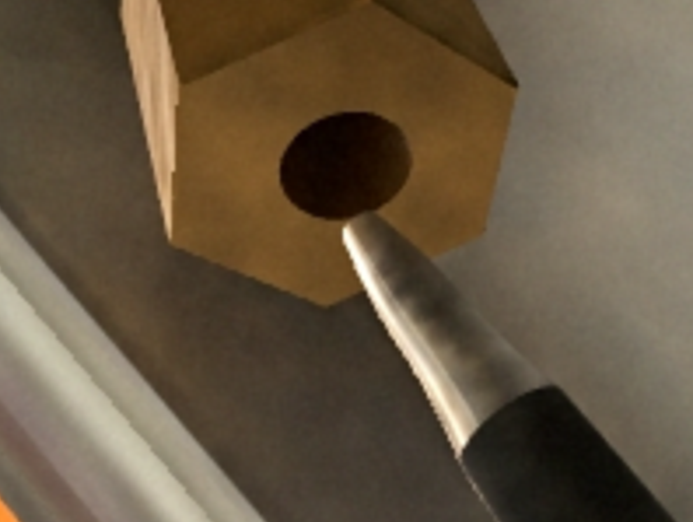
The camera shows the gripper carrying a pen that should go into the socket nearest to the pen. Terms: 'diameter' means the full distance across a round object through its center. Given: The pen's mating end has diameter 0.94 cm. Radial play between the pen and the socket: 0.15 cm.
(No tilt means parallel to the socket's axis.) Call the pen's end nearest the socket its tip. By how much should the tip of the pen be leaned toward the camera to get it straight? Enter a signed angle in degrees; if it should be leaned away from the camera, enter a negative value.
-16.2°

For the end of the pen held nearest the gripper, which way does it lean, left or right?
right

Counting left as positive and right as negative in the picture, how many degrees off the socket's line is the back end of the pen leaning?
-14.4°

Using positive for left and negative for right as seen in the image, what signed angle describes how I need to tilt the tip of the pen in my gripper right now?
-14.4°

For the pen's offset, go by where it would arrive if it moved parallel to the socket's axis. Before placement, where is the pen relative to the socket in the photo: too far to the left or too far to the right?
It's too far to the left.

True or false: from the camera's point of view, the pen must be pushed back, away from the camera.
True

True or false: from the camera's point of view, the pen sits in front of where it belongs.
True
